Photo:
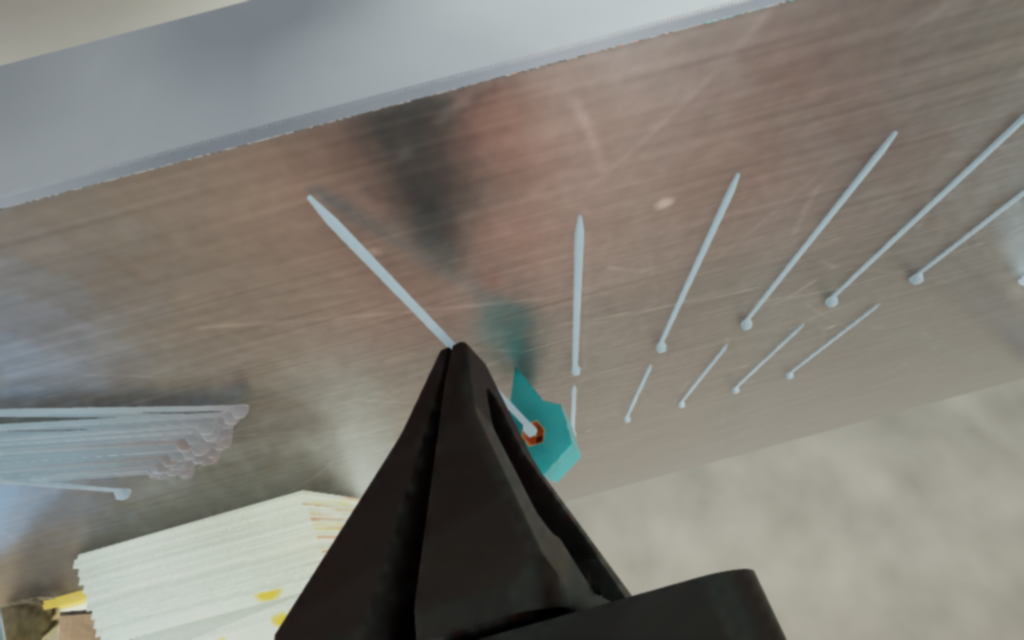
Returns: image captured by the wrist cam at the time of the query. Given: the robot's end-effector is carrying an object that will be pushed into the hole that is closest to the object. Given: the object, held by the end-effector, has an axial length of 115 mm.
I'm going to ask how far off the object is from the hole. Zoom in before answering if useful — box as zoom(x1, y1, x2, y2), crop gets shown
zoom(480, 390, 580, 490)
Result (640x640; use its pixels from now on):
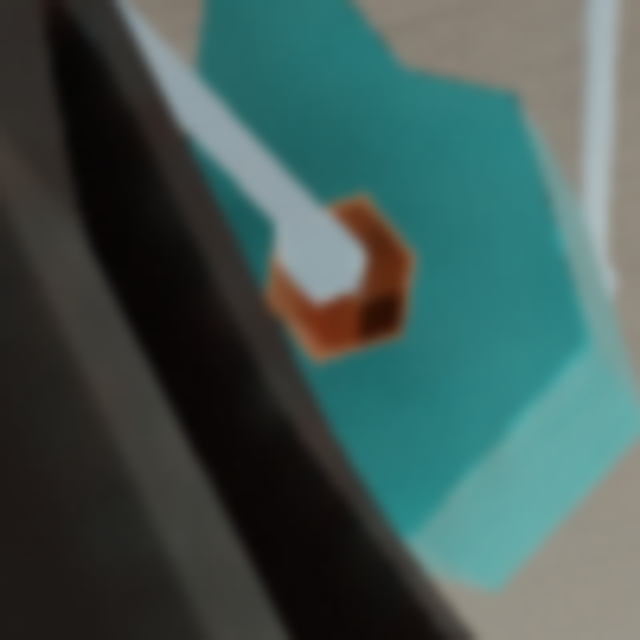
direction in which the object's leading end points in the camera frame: [0.41, 0.57, 0.71]

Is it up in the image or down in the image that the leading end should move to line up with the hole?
up
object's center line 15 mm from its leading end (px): (234, 167)
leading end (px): (339, 274)

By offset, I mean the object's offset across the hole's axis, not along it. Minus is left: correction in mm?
-2 mm
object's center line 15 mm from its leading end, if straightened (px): (287, 223)
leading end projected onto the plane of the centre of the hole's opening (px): (379, 313)

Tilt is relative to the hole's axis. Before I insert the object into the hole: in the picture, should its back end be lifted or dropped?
Dropped

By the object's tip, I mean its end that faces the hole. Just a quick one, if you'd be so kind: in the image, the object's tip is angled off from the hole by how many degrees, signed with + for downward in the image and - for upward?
+13°

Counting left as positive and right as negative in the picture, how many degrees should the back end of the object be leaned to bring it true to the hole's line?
-12°
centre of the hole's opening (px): (339, 277)
